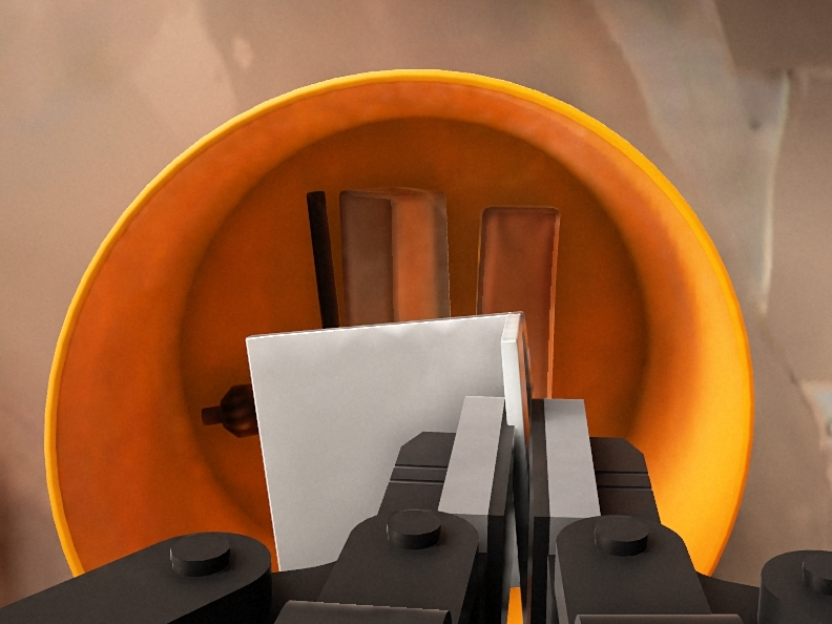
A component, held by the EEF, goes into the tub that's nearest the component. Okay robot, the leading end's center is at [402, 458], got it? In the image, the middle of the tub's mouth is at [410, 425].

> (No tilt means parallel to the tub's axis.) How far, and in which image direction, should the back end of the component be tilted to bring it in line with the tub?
4.9° to the right

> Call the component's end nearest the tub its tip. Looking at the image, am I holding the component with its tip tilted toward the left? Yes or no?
No
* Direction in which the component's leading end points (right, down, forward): [0.01, 0.00, 1.00]
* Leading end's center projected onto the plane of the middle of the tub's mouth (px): [407, 431]

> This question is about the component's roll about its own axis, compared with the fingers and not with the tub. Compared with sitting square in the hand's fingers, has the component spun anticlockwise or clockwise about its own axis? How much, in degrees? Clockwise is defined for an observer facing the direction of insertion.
8.5 degrees anticlockwise

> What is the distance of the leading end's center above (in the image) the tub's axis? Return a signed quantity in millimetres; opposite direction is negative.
-1

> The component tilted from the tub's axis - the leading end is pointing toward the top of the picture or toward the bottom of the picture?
Down

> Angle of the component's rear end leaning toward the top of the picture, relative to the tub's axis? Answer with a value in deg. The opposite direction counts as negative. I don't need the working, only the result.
2.5
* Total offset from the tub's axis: 1 mm
